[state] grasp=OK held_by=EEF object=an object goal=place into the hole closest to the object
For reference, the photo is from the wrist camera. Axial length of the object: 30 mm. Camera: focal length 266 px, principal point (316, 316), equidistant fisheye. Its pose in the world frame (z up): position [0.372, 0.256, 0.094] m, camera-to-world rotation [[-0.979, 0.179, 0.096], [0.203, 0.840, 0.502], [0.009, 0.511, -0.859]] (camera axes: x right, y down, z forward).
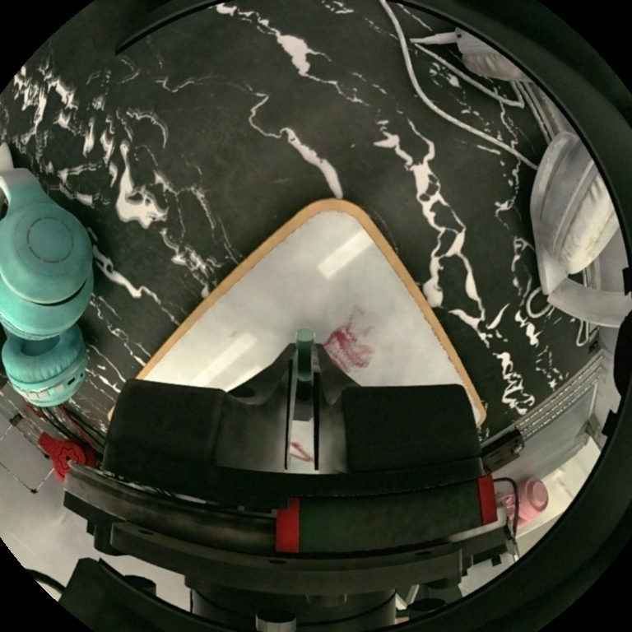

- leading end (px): (305, 374)
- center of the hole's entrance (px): (303, 391)
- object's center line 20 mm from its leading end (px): (305, 348)
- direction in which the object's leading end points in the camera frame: [-0.02, 0.85, 0.52]
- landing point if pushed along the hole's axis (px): (303, 391)
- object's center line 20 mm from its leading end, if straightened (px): (307, 354)
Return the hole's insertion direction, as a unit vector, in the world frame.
[0.29, 0.93, -0.24]
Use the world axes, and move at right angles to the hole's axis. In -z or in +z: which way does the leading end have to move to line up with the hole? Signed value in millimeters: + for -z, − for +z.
0.0
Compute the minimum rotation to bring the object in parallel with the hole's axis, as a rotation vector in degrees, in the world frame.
[-12, 3, -4]
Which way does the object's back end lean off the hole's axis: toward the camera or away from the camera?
away
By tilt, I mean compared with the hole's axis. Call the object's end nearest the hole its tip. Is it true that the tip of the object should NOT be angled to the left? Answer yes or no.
no
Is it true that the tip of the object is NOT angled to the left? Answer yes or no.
yes
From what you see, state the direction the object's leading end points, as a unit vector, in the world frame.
[0.23, 0.97, -0.02]
